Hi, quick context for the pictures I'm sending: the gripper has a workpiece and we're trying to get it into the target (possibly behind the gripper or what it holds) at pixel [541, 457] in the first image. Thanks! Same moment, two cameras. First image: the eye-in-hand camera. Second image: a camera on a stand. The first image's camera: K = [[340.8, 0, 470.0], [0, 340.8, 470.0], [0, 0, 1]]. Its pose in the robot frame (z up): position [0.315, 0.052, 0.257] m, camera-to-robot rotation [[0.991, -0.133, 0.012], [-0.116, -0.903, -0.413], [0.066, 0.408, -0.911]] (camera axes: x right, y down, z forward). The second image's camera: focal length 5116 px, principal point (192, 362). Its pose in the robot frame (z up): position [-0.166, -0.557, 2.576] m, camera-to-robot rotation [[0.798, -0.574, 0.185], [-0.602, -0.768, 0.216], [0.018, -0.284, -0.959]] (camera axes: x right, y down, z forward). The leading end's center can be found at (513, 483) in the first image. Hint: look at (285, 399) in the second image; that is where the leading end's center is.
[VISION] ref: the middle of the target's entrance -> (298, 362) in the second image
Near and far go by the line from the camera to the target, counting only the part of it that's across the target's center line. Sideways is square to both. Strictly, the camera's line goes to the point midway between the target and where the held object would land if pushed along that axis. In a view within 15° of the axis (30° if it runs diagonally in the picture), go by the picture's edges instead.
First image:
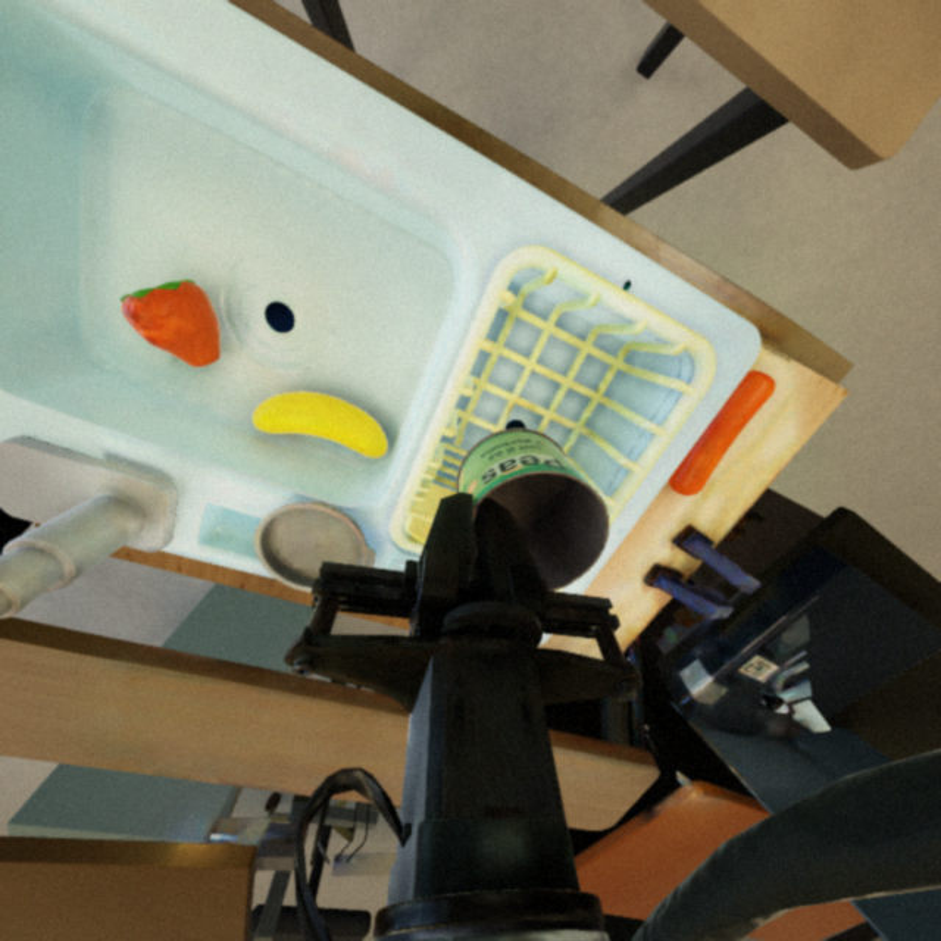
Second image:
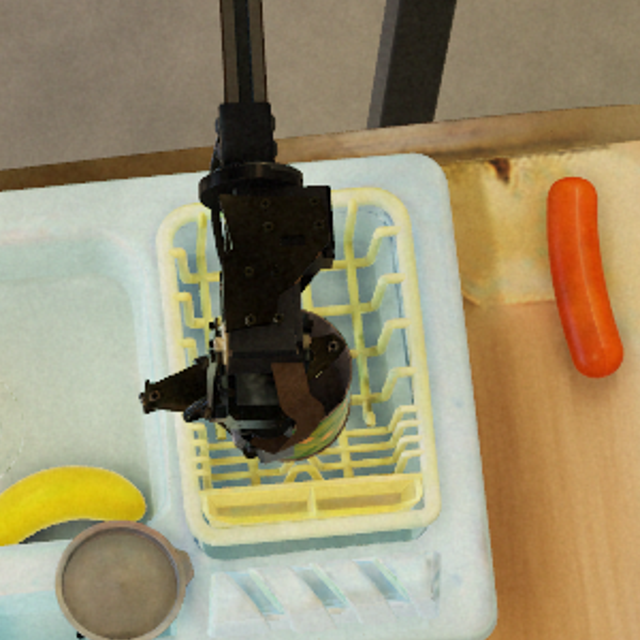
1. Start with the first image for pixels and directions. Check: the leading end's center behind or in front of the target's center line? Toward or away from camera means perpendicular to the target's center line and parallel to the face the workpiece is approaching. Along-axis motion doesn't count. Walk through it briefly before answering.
The first image: leading end at (513, 483), target at (541, 457)
The second image: leading end at (285, 399), target at (298, 362)
Let g be the gap along the axis, d the offset away from the first image's camera, and s the offset to the right in the first image
s ≈ -21.2 mm
In the first image it looks 3.5 mm out along the axis: 0.45 g + 0.89 d + 0.11 s = 3.5
In the second image it looks -19.6 mm out along the axis: 0.29 g - 0.37 d + 0.88 s = -19.6
Solving: g = 3.1 mm, d = 5.0 mm
=> Behind
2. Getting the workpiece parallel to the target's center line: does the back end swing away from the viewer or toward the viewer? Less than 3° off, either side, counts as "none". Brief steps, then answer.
Leading end at (513, 483)
50 mm back along its center line: (533, 532)
If it were straight, that would be at (534, 532)
The difference has a component of 0.9 px toward the viewer
At about 1.86 px/mm, that's 0.9 / 1.86 = 0.5 mm
Its back end leans asin(0.5 / 50) = 1° that way, so its leading end points away from the viewer
=> none
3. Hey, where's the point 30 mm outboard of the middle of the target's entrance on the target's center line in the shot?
(557, 479)
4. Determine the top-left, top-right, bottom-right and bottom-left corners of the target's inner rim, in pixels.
(520, 250), (714, 361), (555, 590), (395, 538)
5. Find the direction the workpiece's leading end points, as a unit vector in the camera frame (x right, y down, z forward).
[-0.06, -0.40, 0.91]
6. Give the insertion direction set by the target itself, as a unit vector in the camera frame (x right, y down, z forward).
[-0.07, -0.41, 0.91]
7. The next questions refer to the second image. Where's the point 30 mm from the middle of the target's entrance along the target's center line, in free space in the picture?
(300, 345)
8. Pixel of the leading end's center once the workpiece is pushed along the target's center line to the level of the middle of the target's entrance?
(285, 401)
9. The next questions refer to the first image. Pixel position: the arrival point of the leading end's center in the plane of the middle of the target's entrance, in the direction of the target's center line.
(512, 480)
